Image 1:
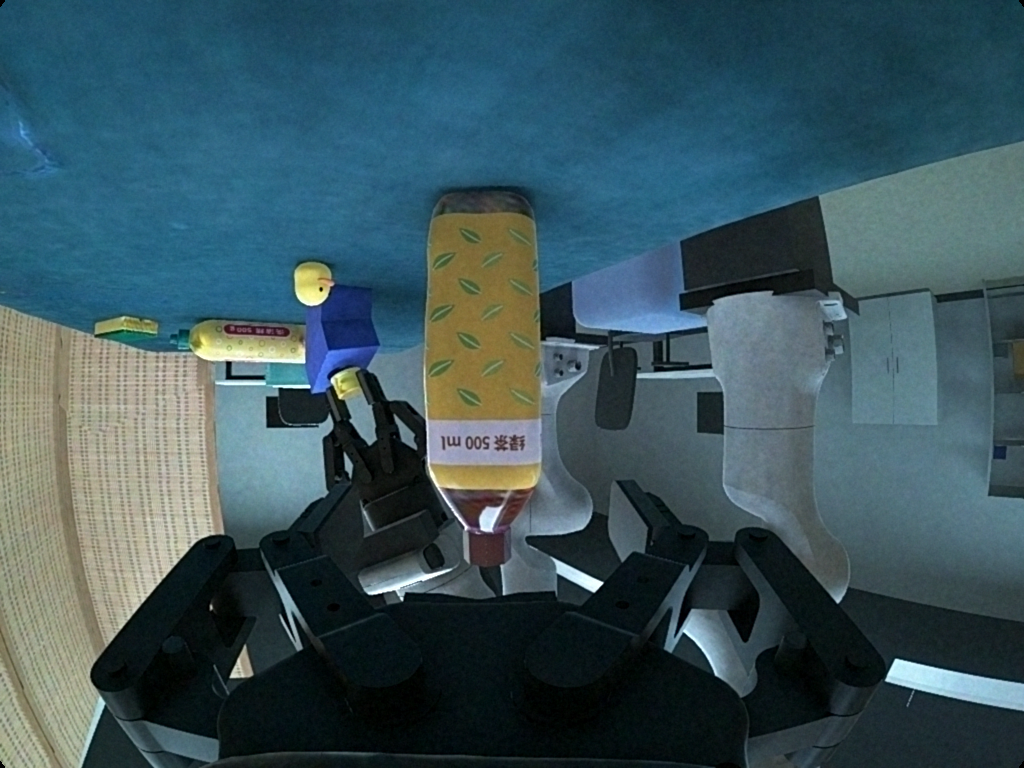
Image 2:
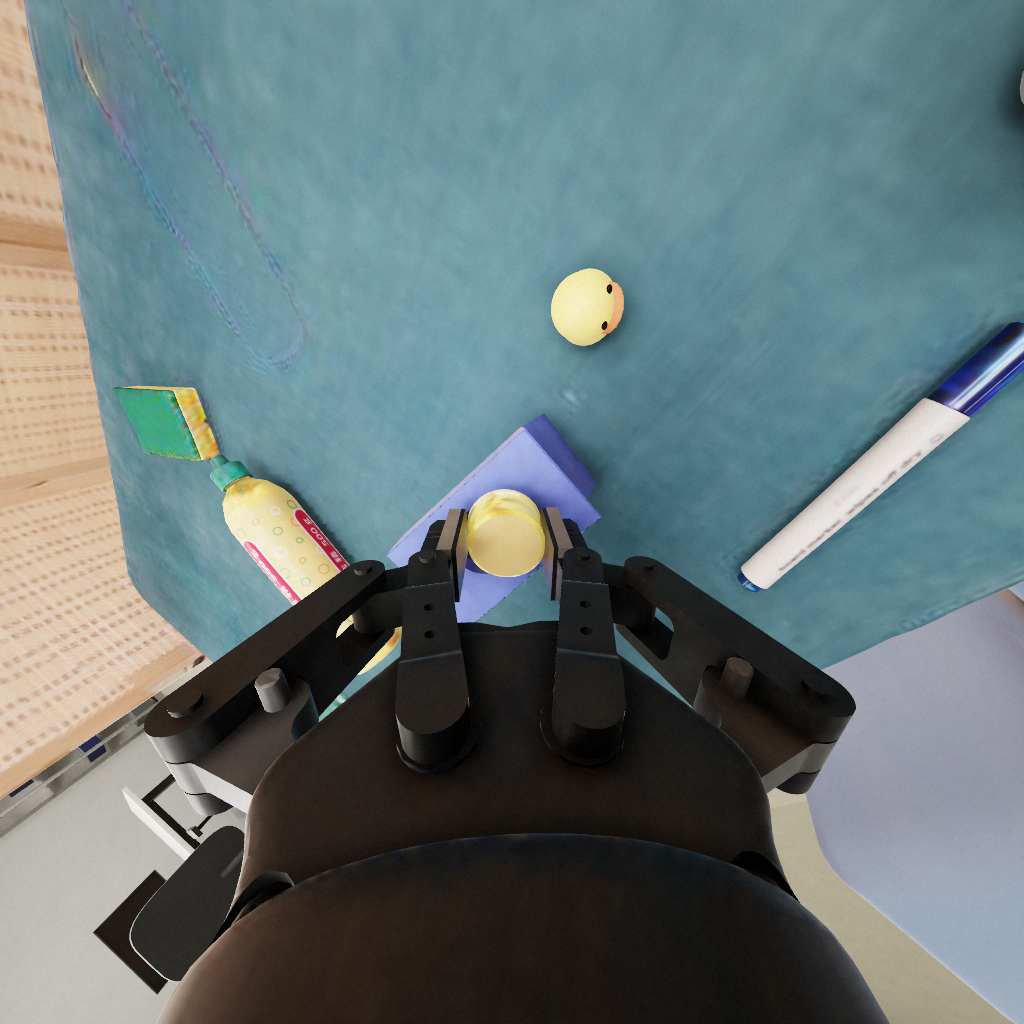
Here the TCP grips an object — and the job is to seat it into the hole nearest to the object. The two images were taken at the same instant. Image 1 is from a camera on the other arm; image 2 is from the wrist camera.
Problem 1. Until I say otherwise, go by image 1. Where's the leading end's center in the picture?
(345, 374)
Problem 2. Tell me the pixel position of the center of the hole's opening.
(342, 373)
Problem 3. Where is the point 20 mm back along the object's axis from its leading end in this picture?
(352, 391)
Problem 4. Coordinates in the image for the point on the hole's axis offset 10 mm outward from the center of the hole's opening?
(344, 381)
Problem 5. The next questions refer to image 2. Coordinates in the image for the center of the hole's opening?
(485, 541)
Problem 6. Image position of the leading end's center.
(504, 522)
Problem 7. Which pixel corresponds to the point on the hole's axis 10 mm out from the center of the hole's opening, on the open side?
(484, 548)
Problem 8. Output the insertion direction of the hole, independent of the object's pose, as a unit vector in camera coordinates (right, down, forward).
[-0.03, -0.24, 0.97]
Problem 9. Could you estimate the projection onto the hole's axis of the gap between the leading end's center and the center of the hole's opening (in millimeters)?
9.1 mm
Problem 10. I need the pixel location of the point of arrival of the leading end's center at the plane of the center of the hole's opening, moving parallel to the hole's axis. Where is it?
(504, 517)
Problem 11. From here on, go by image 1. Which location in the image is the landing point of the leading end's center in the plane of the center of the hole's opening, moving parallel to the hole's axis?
(343, 366)
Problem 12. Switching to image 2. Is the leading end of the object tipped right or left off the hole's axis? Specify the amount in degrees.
Left, 1°
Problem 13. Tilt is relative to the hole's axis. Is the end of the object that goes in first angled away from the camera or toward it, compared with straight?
toward
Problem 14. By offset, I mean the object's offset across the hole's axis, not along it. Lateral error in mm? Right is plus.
8.5 mm
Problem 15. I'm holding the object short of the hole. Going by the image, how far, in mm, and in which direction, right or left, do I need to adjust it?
8.5 mm, left
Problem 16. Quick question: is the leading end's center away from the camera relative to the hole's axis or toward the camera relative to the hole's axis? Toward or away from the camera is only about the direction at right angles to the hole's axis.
Toward
